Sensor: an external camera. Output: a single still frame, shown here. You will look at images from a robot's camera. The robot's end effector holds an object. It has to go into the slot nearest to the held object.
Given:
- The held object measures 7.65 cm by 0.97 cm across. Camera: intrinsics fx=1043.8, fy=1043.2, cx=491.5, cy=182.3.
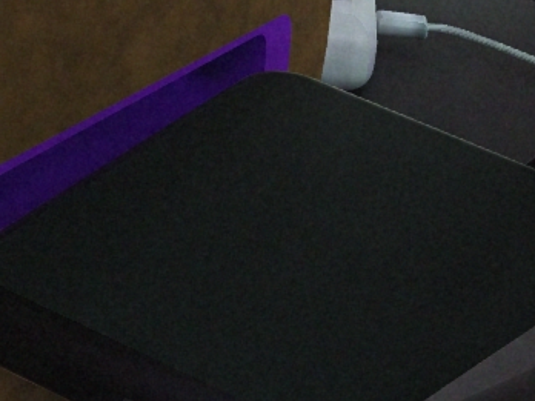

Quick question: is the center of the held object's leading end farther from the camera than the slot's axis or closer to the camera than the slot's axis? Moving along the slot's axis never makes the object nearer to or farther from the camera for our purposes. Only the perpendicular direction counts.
Closer

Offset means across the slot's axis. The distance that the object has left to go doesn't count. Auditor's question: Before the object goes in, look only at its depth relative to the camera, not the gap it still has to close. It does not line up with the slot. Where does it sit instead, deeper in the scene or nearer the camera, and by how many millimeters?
Nearer the camera, 2.0 mm

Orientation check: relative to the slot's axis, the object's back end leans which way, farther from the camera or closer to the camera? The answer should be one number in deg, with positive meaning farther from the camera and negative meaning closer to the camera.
4

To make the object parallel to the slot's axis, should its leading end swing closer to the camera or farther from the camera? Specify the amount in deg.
Farther, 4°

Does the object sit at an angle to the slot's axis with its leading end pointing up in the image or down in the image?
Up

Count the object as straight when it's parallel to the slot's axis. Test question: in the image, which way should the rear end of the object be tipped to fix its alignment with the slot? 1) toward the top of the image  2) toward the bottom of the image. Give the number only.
1

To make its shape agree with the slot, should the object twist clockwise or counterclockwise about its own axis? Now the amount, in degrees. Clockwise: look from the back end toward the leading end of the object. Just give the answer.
0°

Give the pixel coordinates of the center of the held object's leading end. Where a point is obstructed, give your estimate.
[127, 166]

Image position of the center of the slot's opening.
[121, 147]

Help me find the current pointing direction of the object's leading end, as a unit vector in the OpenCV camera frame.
[-0.91, -0.38, 0.16]

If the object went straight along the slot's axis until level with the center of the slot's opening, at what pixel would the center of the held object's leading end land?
[108, 159]

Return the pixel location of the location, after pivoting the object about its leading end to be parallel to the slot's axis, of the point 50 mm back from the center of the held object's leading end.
[452, 286]

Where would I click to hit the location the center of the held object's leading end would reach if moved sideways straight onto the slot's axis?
[140, 154]
